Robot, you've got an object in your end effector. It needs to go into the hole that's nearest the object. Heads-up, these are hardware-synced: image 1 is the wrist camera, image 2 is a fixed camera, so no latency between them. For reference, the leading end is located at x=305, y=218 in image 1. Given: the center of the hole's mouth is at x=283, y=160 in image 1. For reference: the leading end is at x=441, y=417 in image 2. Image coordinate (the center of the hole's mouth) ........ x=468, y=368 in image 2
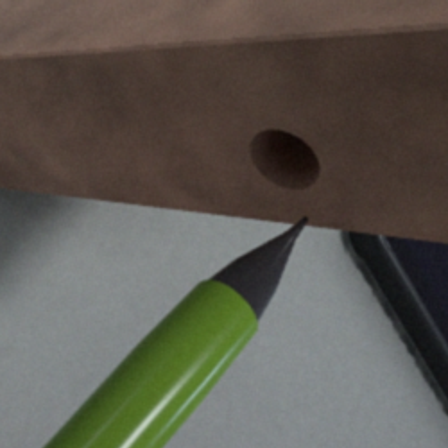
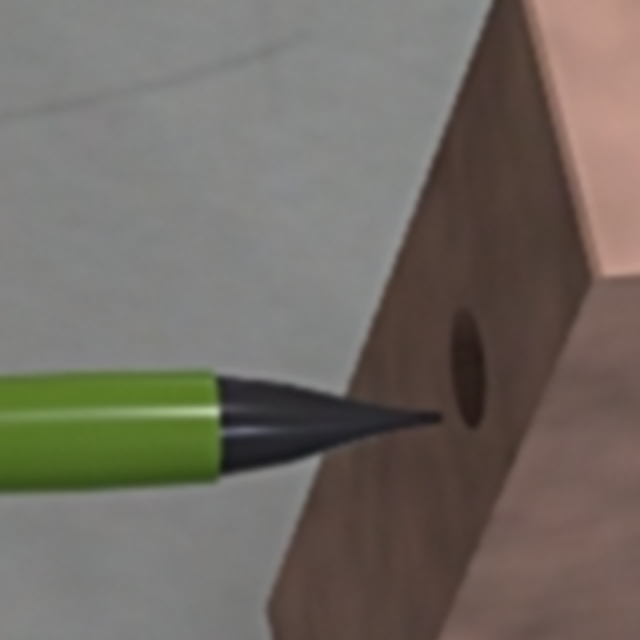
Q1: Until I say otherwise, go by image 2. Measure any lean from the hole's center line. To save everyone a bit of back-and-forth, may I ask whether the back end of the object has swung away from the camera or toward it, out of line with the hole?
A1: Away
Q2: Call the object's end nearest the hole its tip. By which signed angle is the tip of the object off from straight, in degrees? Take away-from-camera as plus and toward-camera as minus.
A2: -7.3°
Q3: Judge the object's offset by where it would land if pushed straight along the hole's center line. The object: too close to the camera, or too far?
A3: Too close
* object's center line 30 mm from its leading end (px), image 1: x=171, y=370
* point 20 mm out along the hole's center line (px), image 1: x=214, y=262
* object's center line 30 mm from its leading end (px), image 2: x=81, y=432
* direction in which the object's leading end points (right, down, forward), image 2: [1.00, -0.04, 0.09]
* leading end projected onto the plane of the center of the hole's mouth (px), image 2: x=492, y=413
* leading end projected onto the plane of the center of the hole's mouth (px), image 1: x=318, y=197
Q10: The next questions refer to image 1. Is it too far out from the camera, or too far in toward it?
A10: Too far out from the camera, 2.8 mm.
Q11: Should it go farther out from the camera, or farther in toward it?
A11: Farther in toward the camera, 2.8 mm.
